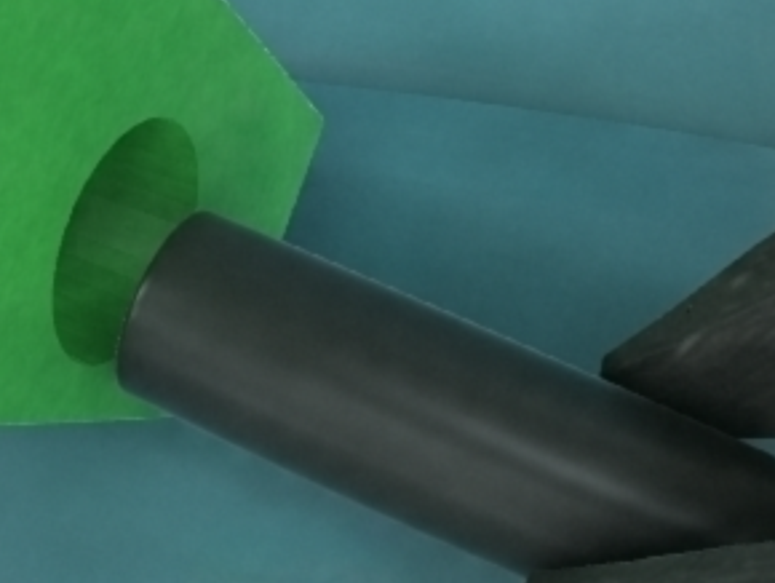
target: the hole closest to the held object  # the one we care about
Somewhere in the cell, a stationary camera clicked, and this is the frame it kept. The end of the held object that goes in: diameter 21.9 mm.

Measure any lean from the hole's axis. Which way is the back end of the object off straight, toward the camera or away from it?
Away from the camera, by 7°.
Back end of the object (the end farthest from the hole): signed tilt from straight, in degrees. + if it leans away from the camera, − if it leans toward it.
7°
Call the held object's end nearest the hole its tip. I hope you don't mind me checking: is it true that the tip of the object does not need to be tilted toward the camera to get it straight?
Yes
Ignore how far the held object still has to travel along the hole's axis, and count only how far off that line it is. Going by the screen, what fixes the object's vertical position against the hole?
Bring it higher
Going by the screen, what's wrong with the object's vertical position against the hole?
It's low
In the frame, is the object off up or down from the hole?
down
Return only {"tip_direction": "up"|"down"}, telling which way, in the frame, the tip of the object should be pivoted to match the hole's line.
{"tip_direction": "down"}
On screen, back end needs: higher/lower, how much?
Higher, 3°
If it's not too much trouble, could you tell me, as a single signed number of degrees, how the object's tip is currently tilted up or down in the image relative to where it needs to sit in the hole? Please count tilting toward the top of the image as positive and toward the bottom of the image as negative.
+3°
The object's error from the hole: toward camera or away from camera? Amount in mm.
Away from camera, 4.8 mm.
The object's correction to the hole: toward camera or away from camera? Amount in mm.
Toward camera, 4.8 mm.
